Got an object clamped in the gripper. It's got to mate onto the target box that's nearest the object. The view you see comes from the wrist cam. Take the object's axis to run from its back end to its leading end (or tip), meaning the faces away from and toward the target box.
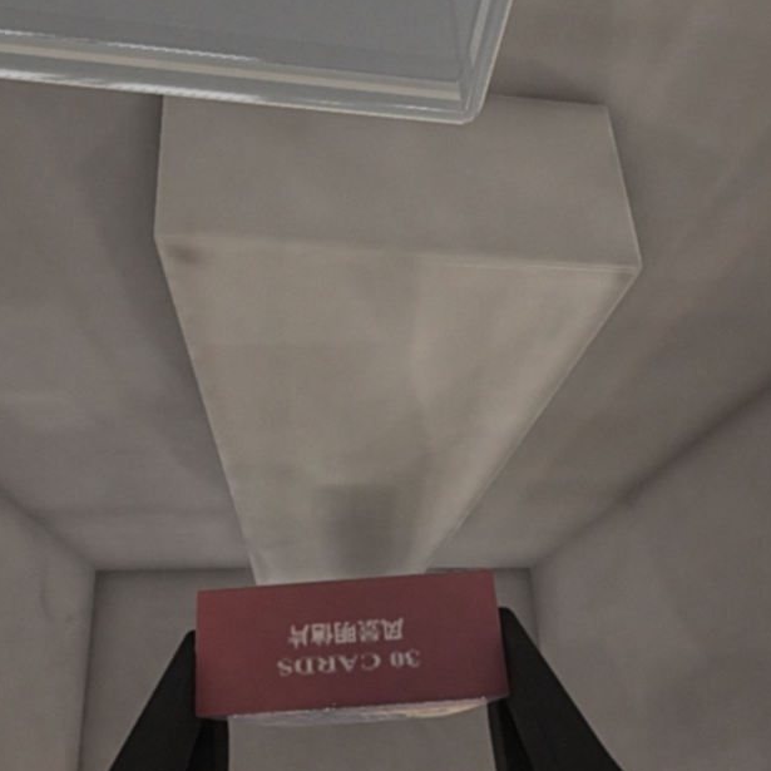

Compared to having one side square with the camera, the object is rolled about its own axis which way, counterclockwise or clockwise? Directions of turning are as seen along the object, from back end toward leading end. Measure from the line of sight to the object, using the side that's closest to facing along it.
Counterclockwise
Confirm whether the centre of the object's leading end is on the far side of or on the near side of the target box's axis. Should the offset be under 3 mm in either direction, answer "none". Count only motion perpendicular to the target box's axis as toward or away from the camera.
Far side
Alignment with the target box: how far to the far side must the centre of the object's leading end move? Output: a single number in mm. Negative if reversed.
-9.7
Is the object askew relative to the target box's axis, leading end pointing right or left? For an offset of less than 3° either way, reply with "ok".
ok
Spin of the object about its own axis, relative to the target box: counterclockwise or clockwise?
Counterclockwise
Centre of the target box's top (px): [351, 529]
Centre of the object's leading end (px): [353, 626]
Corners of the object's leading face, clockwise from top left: [194, 586], [493, 564], [437, 648], [280, 658]
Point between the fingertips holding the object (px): [349, 631]
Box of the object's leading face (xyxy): [194, 564, 493, 658]
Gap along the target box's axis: 22.8 mm
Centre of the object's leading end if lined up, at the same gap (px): [354, 617]
